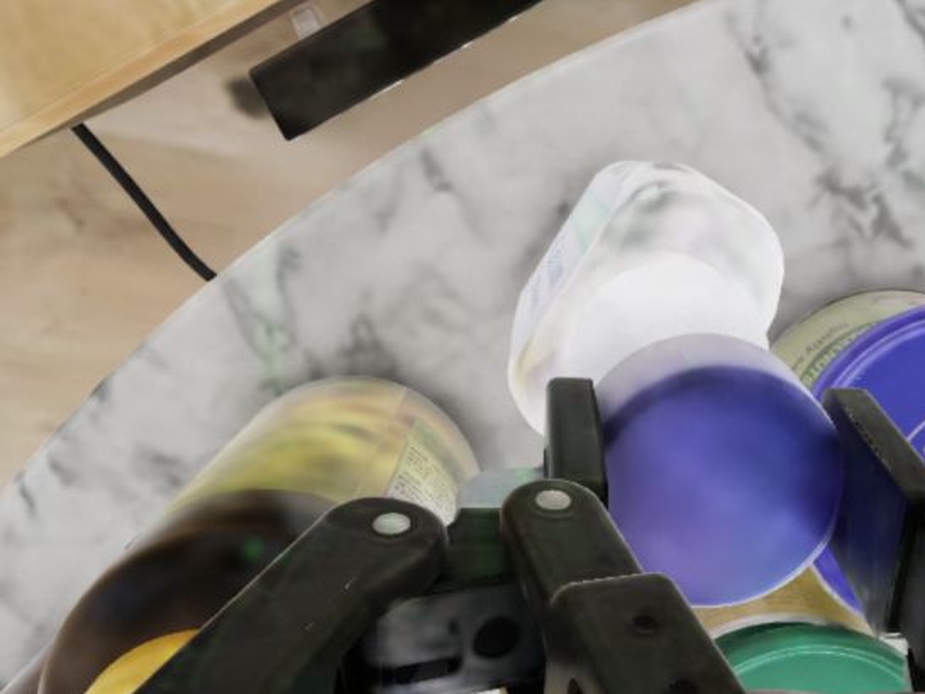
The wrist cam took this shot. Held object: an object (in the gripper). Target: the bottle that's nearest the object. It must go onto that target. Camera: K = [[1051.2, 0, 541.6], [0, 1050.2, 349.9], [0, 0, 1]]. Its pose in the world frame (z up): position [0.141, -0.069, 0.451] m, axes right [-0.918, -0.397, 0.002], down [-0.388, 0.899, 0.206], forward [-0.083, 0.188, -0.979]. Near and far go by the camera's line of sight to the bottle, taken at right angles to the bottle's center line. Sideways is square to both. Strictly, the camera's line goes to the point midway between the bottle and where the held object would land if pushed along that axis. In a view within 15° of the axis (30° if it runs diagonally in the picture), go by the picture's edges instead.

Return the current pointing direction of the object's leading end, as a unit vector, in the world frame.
[0.08, -0.08, -0.99]

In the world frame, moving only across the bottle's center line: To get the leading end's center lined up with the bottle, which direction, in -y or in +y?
-y

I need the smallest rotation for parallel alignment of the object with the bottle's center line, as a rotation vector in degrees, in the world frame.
[5, 5, 0]

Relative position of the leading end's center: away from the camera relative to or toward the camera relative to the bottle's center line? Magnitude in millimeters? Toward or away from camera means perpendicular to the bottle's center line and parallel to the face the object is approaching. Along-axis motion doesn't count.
away, 10.1 mm

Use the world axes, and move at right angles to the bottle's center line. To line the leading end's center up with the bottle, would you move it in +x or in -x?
+x

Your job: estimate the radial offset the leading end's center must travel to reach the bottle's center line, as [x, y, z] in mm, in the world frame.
[6.4, -8.2, 0.0]

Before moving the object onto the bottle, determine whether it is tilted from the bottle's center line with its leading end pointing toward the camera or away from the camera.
toward

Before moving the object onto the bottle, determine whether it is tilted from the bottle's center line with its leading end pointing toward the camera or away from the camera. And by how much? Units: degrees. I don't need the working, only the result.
toward, 7 degrees

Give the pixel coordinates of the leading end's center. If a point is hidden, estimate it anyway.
[694, 447]

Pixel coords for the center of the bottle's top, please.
[667, 363]

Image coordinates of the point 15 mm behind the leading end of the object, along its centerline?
[713, 487]

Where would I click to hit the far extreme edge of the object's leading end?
[744, 542]

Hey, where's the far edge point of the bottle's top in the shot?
[711, 451]

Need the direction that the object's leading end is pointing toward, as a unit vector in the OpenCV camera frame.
[-0.05, -0.31, 0.95]

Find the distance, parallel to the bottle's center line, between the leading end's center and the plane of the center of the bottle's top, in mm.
Unclear from nearly end-on: probably 3 to 23 mm. A look from the side would settle it.

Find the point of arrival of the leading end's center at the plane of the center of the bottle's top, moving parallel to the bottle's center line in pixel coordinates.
[680, 418]
